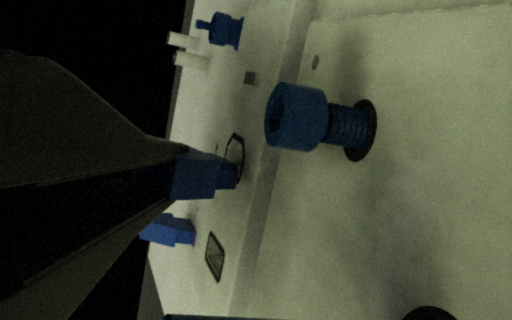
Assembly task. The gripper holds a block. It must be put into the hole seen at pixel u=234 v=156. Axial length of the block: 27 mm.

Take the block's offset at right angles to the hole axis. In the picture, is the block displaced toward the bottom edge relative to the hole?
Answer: Yes
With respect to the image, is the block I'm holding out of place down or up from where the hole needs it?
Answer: down
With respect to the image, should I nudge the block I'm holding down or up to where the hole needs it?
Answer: up
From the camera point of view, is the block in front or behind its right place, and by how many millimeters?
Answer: In front, 12.1 mm
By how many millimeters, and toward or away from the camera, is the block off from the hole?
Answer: 12.1 mm toward the camera.
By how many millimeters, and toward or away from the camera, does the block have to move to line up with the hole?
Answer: 12.1 mm away from the camera.
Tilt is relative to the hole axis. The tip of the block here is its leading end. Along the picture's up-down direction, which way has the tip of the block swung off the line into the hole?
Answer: Upward
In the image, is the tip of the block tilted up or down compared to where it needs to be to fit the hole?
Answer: up
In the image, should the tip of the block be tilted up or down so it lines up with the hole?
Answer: down
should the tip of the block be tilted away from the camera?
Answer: no
